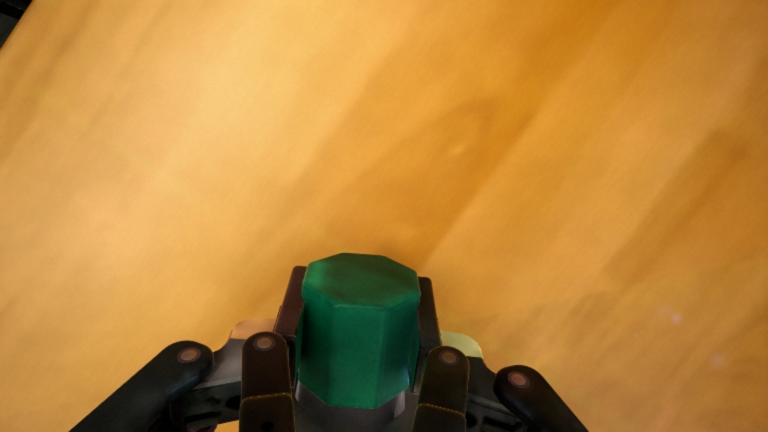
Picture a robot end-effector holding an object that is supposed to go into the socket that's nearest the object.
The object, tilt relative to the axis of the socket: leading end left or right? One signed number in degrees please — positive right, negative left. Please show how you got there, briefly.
Leading end at (354, 371)
30 mm back along its center line: (360, 296)
If it were straight, that would be at (365, 309)
The difference has a component of 6.9 px left
At about 3.05 px/mm, that's 6.9 / 3.05 = 2.3 mm
Its rear end leans asin(2.3 / 30) = 4° that way, so its leading end points right
Answer: 4
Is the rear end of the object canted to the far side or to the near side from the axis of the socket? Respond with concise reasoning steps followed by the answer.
If it were straight, the object would be seen about 40° from end-on
It's seen about 53° from end-on
Its rear end leans 53 - 40 = 13° to the far side, so its leading end points to the near side
Answer: far side
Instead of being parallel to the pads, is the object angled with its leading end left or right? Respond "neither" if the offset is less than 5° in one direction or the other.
neither
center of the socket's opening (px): (351, 385)
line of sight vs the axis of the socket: 39°
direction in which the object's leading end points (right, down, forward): [-0.09, 0.94, 0.34]
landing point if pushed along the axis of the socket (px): (351, 384)
